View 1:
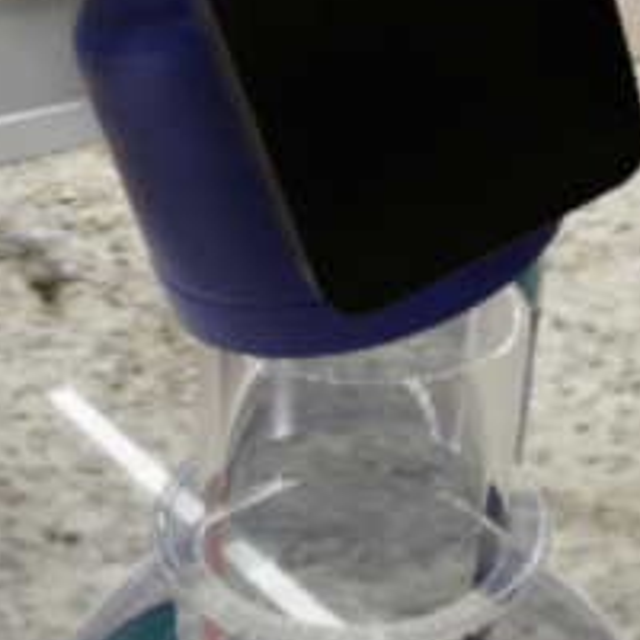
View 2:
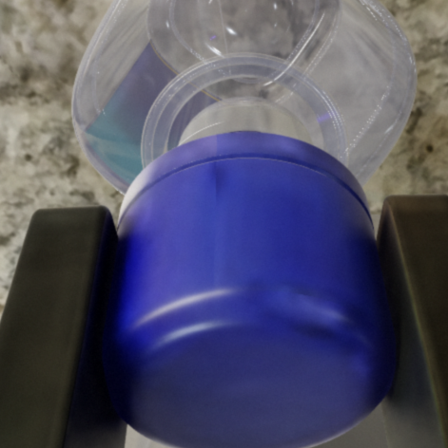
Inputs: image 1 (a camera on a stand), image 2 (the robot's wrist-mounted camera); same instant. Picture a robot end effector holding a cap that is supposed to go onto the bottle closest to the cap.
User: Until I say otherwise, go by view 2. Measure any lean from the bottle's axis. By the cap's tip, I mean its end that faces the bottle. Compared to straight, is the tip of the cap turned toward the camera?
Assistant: Yes
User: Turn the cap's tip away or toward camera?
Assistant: away
